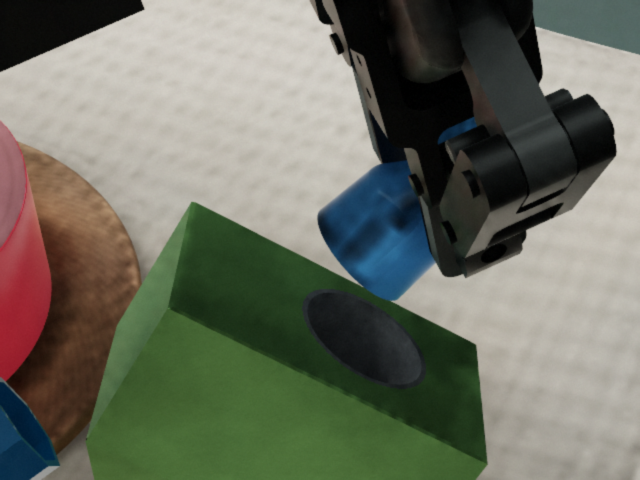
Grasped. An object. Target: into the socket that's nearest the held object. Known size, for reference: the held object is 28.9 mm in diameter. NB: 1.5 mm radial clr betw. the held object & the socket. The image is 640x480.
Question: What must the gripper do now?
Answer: Tilt the object's tail end 14° left and 6° to the near side, pivoting on its leading end. Move the object 12.7 mm right and 8.8 mm to the near side. Then guide it straight in.
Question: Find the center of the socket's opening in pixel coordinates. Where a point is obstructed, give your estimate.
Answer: [364, 337]
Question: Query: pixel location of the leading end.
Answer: [358, 254]
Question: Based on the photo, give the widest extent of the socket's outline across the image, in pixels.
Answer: 132 px
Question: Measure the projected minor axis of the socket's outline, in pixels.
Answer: 62 px
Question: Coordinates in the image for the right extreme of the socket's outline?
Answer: [419, 375]
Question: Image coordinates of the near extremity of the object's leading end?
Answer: [347, 272]
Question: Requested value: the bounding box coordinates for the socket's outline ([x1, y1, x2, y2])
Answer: [307, 292, 421, 384]
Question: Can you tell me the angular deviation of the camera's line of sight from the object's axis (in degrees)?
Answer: 70°
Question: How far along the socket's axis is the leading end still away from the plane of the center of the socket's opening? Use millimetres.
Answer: 13.1 mm
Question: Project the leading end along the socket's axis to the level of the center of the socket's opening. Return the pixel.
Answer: [332, 294]
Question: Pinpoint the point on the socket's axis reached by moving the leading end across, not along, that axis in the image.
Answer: [392, 297]
